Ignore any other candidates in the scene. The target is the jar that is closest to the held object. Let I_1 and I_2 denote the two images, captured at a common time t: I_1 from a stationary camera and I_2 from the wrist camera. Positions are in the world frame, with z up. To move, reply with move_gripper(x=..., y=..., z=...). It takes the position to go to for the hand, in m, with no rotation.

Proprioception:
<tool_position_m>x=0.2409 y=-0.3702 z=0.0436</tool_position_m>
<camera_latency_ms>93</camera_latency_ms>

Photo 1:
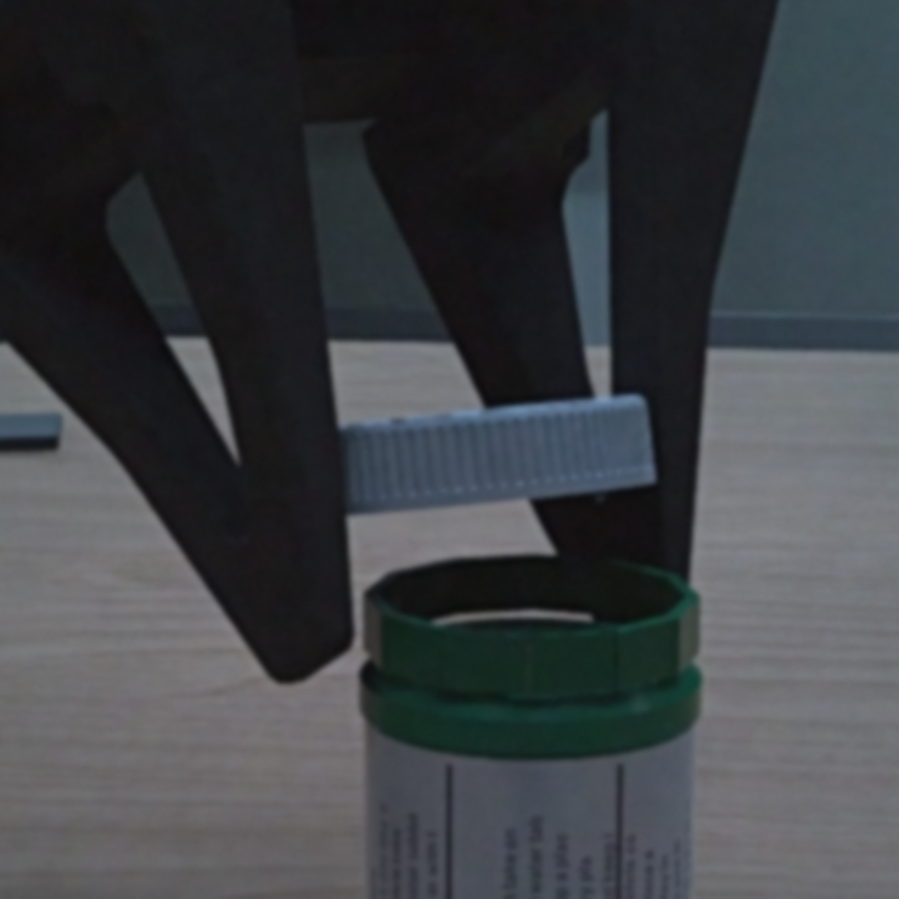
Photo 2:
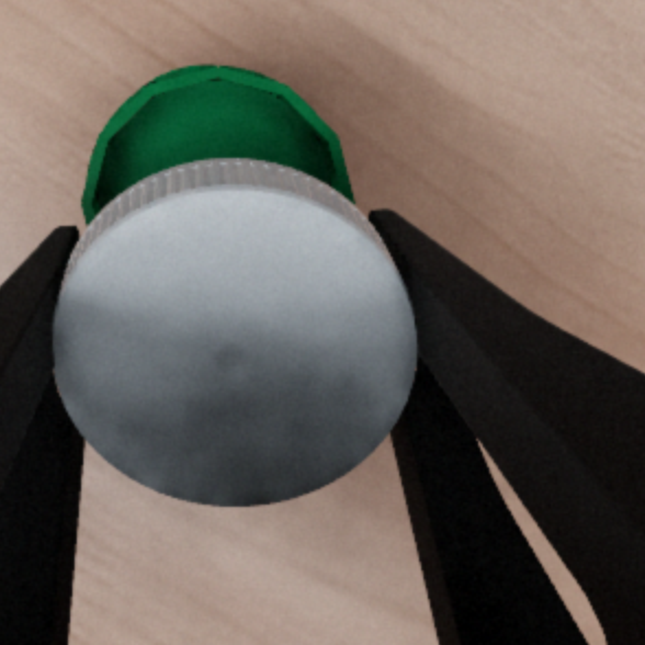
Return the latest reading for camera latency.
93 ms
